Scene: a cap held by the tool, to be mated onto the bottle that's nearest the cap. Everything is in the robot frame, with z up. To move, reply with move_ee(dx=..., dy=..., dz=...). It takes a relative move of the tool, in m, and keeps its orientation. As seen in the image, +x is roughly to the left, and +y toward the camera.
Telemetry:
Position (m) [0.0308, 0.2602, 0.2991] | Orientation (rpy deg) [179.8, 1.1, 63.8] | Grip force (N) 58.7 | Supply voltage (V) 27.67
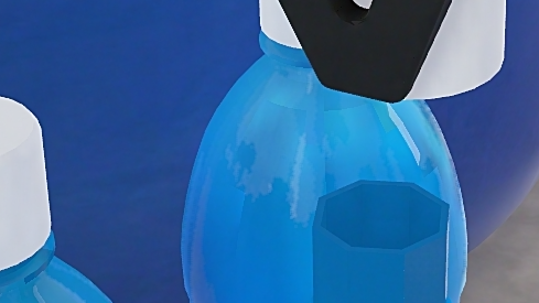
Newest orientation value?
[179.8, 1.1, 63.8]
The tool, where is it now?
[0.0308, 0.2602, 0.2991]
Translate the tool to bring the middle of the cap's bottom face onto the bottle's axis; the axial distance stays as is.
move_ee(dx=0.0045, dy=-0.0040, dz=0.0000)
